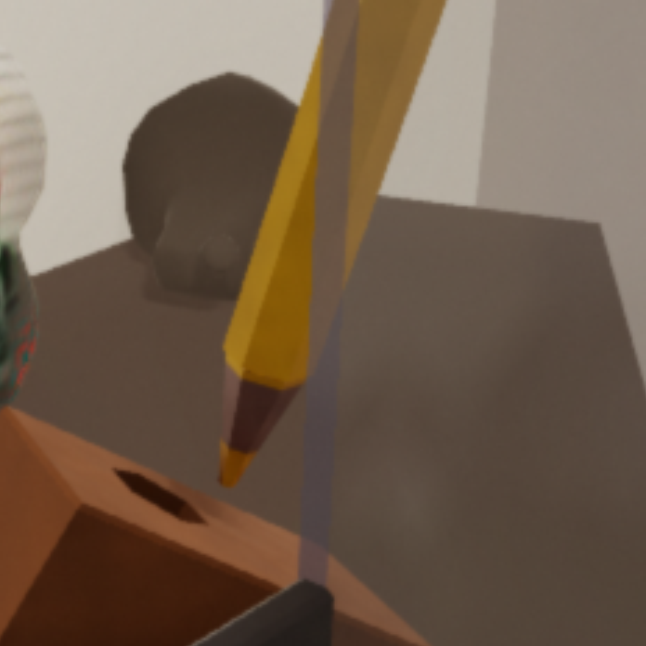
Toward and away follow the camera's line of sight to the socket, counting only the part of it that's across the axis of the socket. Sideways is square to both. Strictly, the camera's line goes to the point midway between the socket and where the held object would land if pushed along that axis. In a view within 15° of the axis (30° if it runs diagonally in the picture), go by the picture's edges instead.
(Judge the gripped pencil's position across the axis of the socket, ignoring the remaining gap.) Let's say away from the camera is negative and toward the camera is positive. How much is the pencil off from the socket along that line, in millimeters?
-4 mm
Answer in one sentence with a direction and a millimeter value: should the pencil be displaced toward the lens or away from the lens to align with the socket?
It should be displaced 4 mm toward the lens.
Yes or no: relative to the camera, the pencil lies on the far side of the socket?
Yes
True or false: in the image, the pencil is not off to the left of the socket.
True
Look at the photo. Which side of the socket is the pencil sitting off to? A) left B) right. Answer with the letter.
B
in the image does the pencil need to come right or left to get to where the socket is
left
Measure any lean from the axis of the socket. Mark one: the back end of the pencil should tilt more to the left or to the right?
right
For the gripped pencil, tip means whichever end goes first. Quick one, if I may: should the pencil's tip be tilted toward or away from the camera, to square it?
Toward
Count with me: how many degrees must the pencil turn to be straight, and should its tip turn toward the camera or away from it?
18 degrees, toward the camera.
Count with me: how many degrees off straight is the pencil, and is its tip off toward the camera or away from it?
18 degrees, away from the camera.
